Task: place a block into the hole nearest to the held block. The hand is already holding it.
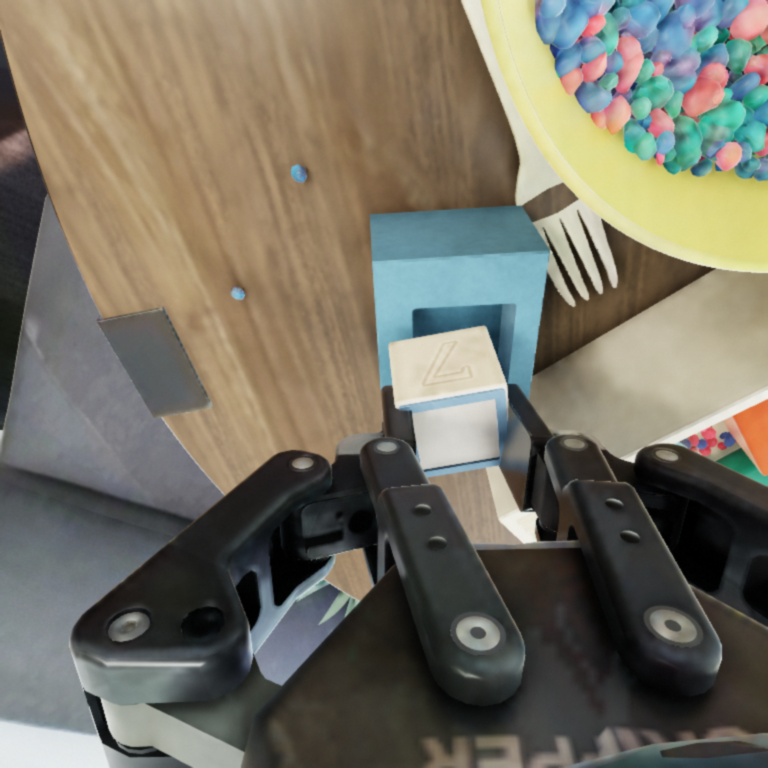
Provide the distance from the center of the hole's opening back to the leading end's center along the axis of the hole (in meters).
0.0130 m

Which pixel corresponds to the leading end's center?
(442, 371)

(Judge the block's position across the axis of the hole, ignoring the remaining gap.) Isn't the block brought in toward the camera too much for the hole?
Yes

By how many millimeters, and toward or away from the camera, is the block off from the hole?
2.7 mm toward the camera.

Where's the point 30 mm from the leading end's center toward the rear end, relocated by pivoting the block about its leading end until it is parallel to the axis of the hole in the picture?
(455, 436)

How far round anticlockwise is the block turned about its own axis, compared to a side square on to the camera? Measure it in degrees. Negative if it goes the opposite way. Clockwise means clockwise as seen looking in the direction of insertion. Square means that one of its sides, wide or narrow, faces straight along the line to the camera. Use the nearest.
-4

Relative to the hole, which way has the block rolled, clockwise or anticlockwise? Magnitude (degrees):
anticlockwise, 8°

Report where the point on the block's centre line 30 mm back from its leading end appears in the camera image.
(457, 436)

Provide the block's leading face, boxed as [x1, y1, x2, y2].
[387, 322, 492, 414]

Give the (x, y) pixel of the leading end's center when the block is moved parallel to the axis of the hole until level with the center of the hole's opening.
(437, 348)

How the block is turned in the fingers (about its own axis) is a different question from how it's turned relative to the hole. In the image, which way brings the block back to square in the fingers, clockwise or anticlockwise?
clockwise

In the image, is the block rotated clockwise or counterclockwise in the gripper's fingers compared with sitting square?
counterclockwise

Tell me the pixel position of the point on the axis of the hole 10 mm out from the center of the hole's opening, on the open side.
(467, 366)

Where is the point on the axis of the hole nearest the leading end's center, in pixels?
(468, 372)

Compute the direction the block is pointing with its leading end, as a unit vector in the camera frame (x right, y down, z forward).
[-0.06, -0.62, 0.78]

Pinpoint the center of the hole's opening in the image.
(462, 349)

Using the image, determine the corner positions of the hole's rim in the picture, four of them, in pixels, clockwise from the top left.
(412, 308), (517, 302), (507, 385), (413, 391)
